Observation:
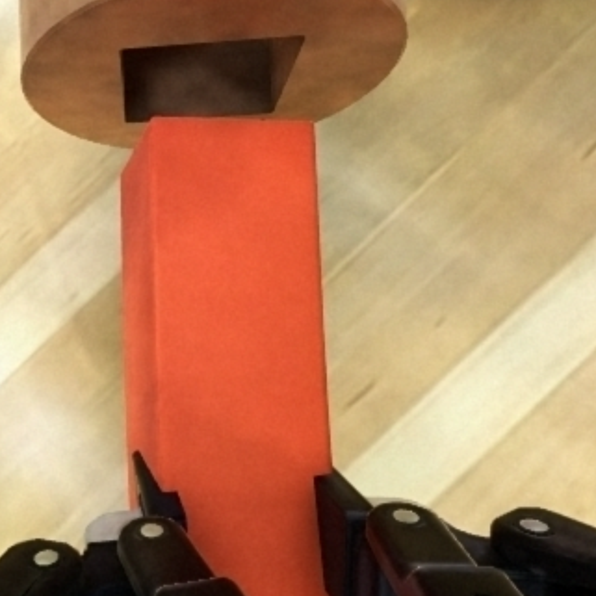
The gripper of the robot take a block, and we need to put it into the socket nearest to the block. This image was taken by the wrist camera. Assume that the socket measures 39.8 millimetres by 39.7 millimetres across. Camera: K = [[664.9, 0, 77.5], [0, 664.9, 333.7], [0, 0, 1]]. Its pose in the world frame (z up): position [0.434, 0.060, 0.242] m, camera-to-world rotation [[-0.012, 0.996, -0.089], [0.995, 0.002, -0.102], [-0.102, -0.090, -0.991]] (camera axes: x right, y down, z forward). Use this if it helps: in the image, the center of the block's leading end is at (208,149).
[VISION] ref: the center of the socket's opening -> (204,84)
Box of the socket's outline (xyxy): [119, 34, 308, 123]
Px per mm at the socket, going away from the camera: 1.9
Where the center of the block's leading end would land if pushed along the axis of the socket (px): (205,86)
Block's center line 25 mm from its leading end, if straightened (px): (212,250)
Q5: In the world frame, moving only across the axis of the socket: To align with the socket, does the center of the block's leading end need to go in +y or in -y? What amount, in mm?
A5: 0 mm
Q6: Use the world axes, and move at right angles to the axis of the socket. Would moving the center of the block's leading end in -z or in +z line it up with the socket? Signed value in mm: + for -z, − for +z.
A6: -1
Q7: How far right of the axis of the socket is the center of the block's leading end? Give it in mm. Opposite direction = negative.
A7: 0
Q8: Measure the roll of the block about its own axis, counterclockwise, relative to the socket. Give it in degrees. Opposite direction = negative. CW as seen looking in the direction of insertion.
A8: -13
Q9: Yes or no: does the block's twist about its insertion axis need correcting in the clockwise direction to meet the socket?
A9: No
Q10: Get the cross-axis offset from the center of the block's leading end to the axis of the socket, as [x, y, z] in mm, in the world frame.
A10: [0.0, -0.3, 0.8]
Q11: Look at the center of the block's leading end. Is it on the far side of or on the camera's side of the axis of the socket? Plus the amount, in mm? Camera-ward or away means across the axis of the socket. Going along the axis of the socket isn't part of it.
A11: 1 mm to the far side
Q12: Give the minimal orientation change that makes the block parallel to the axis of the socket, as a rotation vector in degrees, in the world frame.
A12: [0, 0, 0]
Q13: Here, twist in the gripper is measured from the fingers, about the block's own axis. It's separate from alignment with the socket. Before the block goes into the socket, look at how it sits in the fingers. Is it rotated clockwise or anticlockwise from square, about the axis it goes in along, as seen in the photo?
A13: It's rotated clockwise from square.
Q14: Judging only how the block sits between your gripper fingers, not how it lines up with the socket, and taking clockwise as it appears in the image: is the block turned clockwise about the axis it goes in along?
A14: Yes
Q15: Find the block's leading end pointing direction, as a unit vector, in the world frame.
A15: [-1.00, -0.04, 0.00]
